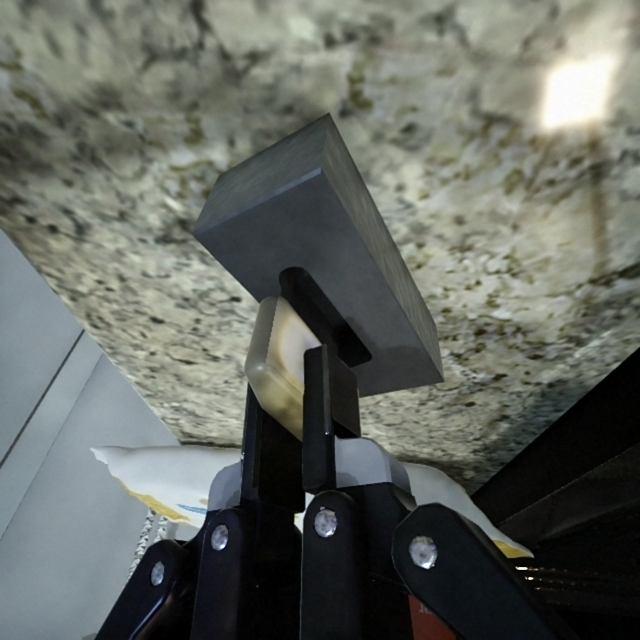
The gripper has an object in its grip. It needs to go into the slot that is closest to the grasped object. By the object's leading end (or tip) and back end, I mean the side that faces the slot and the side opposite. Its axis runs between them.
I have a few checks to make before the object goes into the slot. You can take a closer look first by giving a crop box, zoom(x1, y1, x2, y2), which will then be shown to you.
zoom(110, 170, 420, 480)
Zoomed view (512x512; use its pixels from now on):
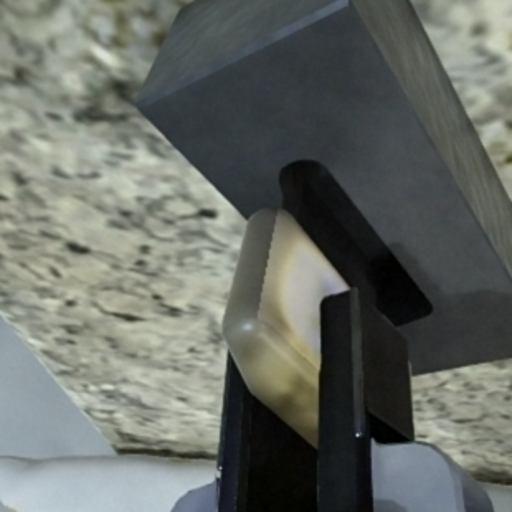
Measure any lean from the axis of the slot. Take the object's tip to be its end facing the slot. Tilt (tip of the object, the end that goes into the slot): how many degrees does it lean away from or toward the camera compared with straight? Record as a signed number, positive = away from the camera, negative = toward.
7°
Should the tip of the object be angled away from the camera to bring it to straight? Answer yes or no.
no
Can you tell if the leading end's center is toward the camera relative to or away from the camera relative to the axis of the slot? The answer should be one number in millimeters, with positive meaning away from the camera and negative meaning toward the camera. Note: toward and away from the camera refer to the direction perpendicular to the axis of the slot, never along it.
0.5
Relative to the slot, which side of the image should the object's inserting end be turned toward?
Right
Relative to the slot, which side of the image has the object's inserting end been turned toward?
Left
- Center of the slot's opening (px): [353, 257]
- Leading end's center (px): [327, 301]
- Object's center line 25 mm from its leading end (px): [318, 412]
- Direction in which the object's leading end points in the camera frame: [0.04, -0.69, 0.72]
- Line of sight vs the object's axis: 49 degrees
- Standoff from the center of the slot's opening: 11.6 mm
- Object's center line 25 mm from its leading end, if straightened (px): [313, 420]
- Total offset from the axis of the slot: 4.3 mm
